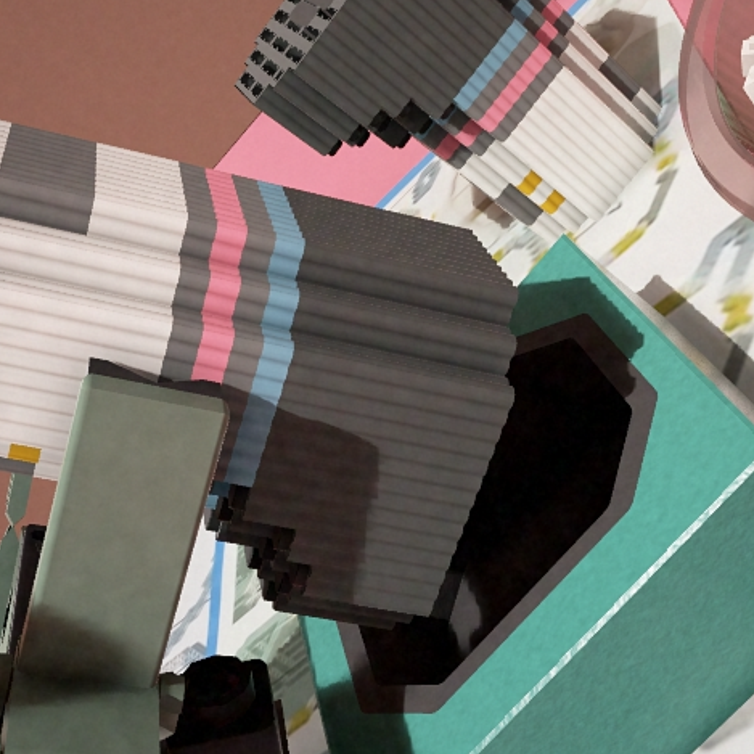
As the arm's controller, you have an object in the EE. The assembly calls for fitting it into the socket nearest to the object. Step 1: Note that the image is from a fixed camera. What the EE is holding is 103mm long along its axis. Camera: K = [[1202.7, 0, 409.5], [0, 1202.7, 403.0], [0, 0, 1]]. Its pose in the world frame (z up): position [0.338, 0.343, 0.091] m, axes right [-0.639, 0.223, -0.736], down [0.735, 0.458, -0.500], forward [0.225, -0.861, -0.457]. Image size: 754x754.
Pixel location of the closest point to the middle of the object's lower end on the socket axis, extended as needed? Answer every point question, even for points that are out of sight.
(402,459)
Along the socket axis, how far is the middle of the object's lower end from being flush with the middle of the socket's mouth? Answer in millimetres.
22 mm
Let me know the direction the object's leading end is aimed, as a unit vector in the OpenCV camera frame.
[0.93, 0.18, 0.33]
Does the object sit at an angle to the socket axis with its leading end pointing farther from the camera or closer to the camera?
closer
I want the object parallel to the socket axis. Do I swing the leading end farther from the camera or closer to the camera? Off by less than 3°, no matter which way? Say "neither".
farther
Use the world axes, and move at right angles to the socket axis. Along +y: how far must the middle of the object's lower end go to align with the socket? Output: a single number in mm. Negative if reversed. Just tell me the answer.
-1
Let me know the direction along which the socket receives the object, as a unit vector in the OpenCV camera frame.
[0.74, 0.50, 0.46]
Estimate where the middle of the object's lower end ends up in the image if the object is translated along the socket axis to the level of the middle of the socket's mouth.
(504,479)
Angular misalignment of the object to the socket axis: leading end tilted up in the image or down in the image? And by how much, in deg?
21° up
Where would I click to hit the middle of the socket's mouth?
(476,507)
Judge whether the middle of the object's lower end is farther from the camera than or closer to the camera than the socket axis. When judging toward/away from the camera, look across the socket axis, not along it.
closer
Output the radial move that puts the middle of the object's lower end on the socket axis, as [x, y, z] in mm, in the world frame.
[8.9, -0.7, 0.0]
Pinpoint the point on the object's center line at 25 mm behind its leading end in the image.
(315,407)
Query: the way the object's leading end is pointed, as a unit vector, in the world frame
[-0.38, 0.01, -0.92]
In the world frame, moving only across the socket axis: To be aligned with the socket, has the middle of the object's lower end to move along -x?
no
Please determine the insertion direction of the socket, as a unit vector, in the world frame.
[0.00, 0.00, -1.00]
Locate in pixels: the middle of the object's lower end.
(430,429)
